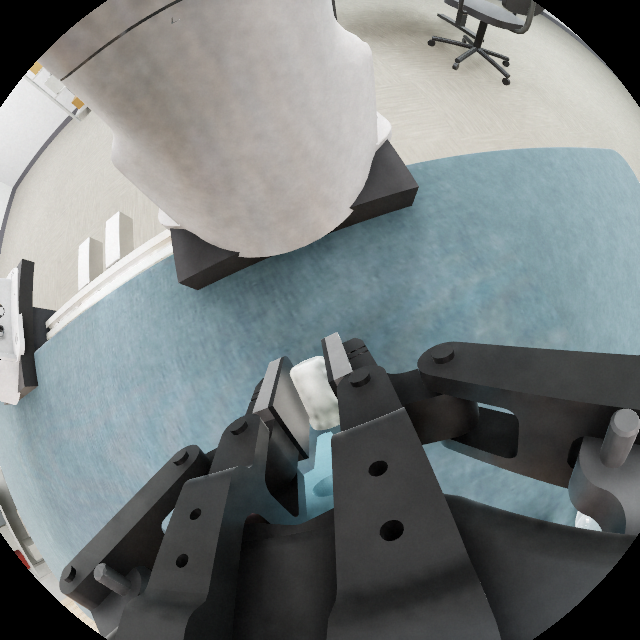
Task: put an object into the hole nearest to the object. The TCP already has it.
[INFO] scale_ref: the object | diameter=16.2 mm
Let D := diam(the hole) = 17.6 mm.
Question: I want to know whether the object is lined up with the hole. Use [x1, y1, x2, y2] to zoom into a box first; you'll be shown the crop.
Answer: [260, 340, 460, 540]
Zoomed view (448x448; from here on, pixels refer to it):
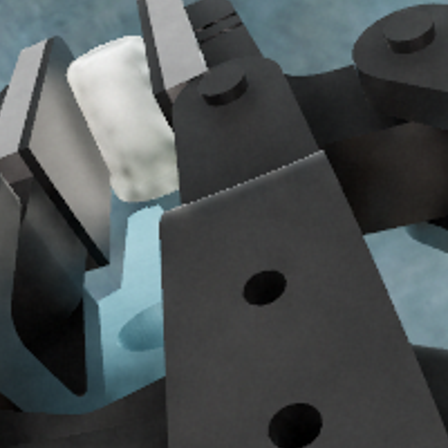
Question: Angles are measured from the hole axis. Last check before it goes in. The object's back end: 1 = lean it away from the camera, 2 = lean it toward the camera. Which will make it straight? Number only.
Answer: 1
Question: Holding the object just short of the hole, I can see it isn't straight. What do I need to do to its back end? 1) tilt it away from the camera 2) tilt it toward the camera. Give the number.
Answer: 1
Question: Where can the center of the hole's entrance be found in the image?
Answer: (165, 320)
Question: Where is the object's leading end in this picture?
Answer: (161, 175)
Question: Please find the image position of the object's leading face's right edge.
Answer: (205, 153)
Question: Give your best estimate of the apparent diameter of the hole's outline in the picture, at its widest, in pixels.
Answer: 105
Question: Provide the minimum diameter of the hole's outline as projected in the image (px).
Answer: 43
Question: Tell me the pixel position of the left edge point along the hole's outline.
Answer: (117, 340)
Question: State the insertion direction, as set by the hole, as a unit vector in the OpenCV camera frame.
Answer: [0.40, 0.90, -0.14]
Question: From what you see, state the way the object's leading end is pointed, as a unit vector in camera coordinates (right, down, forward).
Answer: [0.41, 0.91, 0.04]
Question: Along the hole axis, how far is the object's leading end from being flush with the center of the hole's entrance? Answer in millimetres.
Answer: 23.5 mm
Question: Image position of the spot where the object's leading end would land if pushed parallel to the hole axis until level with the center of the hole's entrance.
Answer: (216, 292)
